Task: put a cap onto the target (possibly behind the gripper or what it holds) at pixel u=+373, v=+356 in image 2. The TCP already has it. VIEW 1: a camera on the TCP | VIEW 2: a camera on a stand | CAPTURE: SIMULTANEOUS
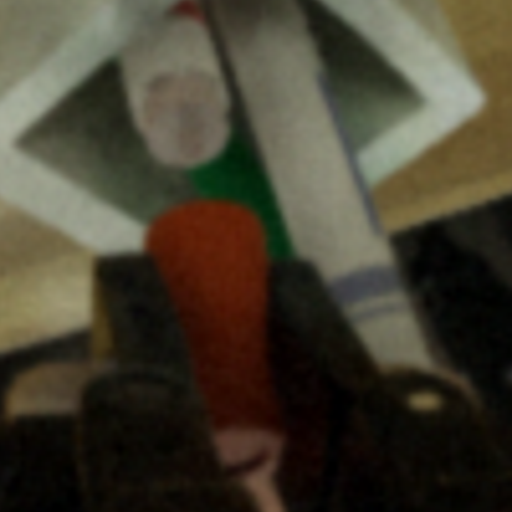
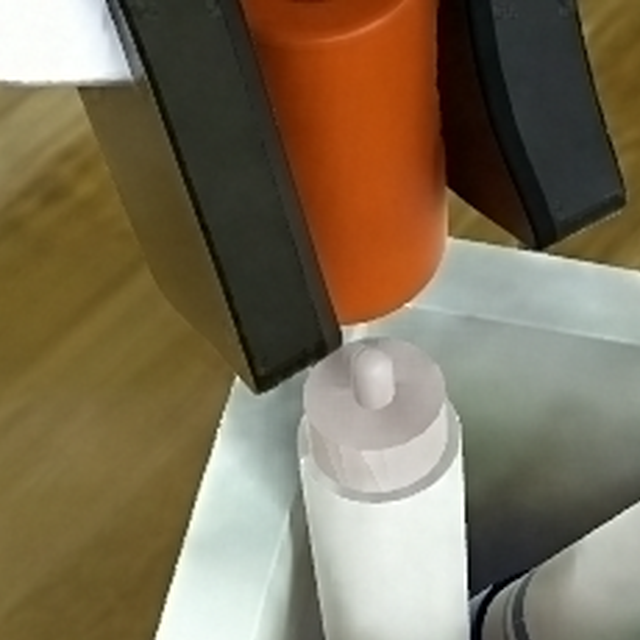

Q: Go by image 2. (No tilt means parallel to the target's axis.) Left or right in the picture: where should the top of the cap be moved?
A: Right
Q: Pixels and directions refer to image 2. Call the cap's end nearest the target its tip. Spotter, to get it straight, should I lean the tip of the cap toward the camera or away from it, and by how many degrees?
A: Toward the camera, 4°
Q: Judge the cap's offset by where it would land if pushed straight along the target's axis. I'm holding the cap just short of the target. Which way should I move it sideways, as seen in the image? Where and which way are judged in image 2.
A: Right.
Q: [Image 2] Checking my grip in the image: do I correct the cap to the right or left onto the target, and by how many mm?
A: Right, 3.3 mm
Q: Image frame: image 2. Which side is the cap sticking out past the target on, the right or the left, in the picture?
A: left
